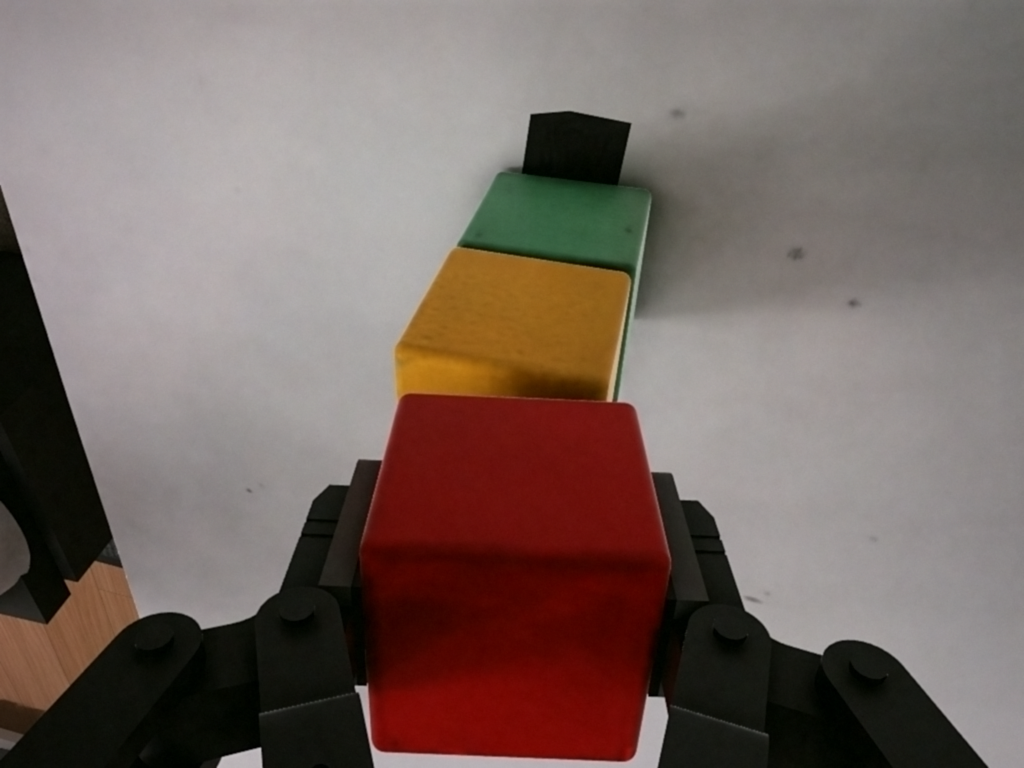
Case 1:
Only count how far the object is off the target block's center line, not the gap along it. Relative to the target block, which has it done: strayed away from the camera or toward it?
toward
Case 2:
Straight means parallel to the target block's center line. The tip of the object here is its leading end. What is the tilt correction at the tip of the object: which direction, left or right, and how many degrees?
Right, 9.3°
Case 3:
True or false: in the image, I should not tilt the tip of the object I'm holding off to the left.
True
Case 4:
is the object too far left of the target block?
no
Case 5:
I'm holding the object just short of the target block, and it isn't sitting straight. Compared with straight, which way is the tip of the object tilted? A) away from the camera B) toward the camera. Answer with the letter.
A
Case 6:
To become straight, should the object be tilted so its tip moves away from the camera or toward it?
It should be tilted so its tip moves toward the camera.
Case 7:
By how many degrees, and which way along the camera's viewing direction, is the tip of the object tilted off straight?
11.5° away from the camera
